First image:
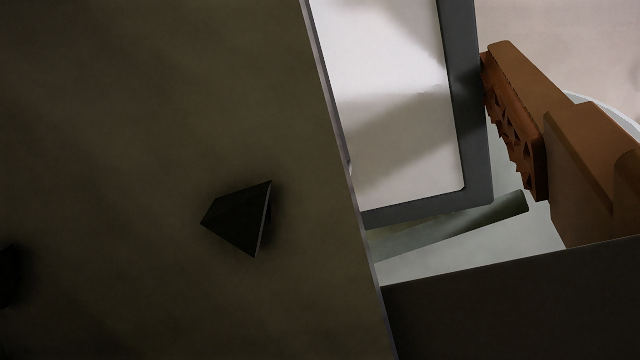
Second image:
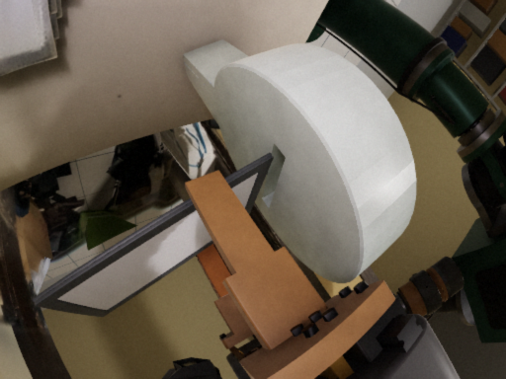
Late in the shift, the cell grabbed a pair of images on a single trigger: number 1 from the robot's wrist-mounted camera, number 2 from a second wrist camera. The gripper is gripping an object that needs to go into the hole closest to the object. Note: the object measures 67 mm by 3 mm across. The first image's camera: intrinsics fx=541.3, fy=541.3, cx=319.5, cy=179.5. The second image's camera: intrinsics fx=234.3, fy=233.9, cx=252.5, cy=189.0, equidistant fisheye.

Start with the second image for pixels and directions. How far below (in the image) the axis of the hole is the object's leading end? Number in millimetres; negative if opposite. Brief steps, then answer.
Leading end at (256, 192), hole at (270, 183)
Gap along the axis ≈ 8.7 mm
Pushed straight in, it lands at (269, 185)
Its miss has a component of 0.5 px toward the bottom of the picture
Scale that way ≈ 1.79 px/mm
Offset = 0.5 / 1.79 = 0.3 mm
So: +0.3
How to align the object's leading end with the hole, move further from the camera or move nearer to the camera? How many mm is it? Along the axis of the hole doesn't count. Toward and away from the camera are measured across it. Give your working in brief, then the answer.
The second image: leading end at (256, 192), hole at (270, 183)
The first image: leading end at (361, 227), hole at (388, 246)
Let g be the gap along the axis, d the offset away from the second image's camera, and s the offset downward in the second image
s ≈ 0.3 mm
In the second image it looks 9.4 mm out along the axis: 0.96 g + 0.29 d = 9.4
In the first image it looks -2.9 mm across the axis (right is positive): -0.77 d - 0.64 s = -2.9
Solving: g = 8.7 mm, d = 3.5 mm
So: nearer, 3.5 mm
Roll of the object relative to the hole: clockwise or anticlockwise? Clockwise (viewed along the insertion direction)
anticlockwise
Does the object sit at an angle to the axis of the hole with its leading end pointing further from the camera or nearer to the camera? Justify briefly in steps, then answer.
If it were straight, the object would be seen about 77° from end-on
It's seen about 61° from end-on
Its back end leans 77 - 61 = 16° nearer to the camera, so its leading end points further from the camera
So: further
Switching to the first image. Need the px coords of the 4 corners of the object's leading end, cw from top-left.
(242, 248), (489, 195), (492, 204), (242, 257)
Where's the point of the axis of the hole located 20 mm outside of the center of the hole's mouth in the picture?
(352, 195)
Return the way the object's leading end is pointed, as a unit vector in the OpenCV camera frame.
[0.28, 0.68, 0.68]
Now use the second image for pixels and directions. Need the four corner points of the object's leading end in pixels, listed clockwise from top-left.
(269, 152), (274, 156), (247, 219), (244, 215)
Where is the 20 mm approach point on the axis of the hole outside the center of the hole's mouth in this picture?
(239, 202)
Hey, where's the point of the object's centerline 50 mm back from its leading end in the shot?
(179, 243)
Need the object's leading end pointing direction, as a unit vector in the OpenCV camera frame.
[0.74, -0.48, 0.48]
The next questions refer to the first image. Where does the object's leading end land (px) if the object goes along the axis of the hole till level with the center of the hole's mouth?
(376, 248)
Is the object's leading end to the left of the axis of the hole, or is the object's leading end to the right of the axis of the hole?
left
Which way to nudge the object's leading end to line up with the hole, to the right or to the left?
right
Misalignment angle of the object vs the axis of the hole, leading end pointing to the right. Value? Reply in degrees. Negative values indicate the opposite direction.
-10
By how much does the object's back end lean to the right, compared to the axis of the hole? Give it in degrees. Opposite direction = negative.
+10
